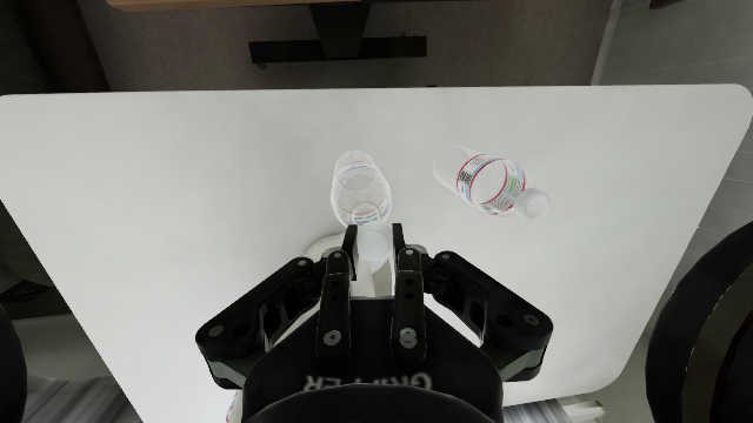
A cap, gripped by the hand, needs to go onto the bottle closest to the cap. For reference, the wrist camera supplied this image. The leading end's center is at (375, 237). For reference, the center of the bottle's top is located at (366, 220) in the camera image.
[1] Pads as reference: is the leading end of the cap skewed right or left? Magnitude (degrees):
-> 0°
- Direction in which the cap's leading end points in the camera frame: [0.00, -0.42, 0.91]
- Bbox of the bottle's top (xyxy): [353, 208, 379, 232]
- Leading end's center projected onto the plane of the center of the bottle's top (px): (371, 222)
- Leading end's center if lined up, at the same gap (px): (369, 235)
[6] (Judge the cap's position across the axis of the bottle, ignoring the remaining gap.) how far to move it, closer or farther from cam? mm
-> closer, 2.9 mm
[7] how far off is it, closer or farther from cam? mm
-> farther, 2.9 mm
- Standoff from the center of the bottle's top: 26.9 mm
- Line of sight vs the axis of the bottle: 25°
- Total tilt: 8°
